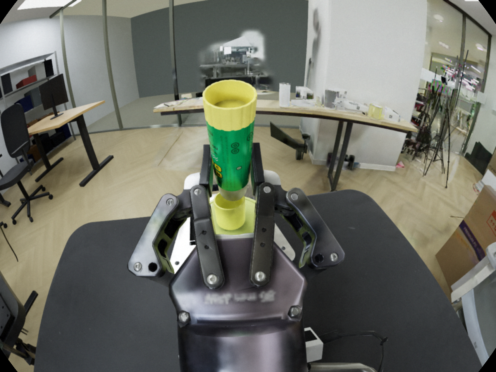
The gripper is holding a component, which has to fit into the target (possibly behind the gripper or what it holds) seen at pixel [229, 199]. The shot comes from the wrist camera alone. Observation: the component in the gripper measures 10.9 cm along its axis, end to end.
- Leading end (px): (232, 190)
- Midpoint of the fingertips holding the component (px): (231, 151)
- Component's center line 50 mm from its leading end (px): (231, 158)
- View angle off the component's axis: 29°
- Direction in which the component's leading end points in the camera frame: [-0.04, 0.50, 0.86]
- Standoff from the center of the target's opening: 6.7 mm
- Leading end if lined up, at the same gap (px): (228, 193)
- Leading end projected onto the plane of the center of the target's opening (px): (233, 195)
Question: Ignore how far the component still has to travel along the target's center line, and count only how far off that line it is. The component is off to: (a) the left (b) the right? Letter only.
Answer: b
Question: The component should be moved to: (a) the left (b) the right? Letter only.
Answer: a
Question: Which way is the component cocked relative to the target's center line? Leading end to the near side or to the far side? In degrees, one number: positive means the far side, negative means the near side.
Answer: 23
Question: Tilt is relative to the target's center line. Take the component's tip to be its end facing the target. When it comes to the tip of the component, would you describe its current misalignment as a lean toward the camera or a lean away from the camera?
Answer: Away
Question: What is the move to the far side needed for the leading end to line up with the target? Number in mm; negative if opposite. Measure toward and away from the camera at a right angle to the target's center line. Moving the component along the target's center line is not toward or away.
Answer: -5.5
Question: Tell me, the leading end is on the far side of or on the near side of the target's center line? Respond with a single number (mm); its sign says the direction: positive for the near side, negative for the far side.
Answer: -5.5
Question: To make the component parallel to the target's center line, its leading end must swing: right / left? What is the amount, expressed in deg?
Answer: 0°
